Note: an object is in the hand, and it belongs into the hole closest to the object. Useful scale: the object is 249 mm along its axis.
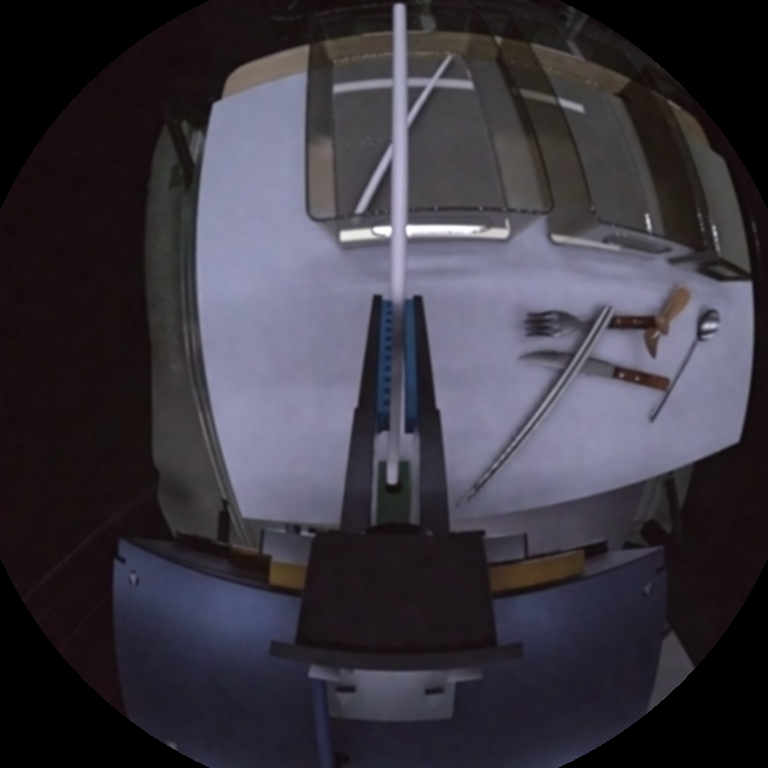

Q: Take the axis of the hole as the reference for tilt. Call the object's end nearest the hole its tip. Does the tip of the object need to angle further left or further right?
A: Further right
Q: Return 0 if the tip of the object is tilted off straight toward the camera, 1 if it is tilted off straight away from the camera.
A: 1
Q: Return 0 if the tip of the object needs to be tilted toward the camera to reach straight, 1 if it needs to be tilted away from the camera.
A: 0
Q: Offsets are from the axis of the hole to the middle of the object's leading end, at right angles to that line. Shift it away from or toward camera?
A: Away
